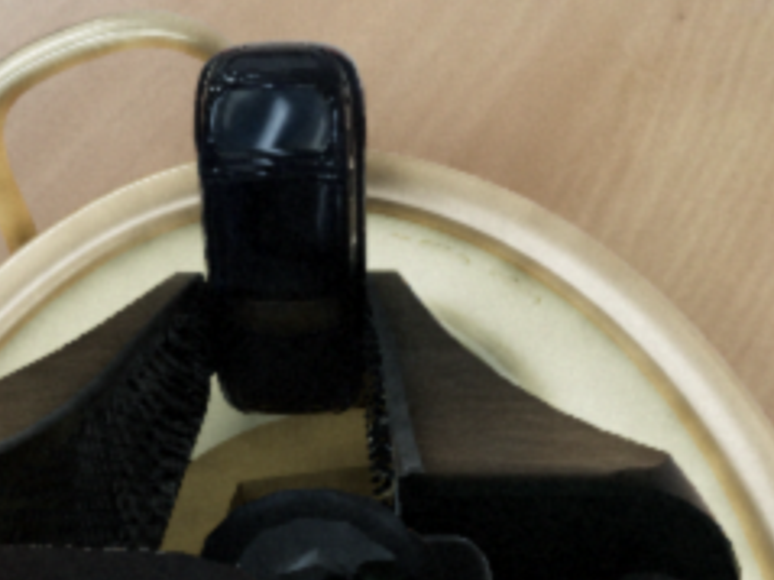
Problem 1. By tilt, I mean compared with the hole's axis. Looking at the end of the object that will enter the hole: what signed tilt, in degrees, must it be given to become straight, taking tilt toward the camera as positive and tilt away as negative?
11.2°

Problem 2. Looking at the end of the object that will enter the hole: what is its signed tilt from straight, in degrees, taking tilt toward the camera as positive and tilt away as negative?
-11.2°

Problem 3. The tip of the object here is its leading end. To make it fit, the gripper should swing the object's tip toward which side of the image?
Right

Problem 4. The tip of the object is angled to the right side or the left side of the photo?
It is angled to the left side.
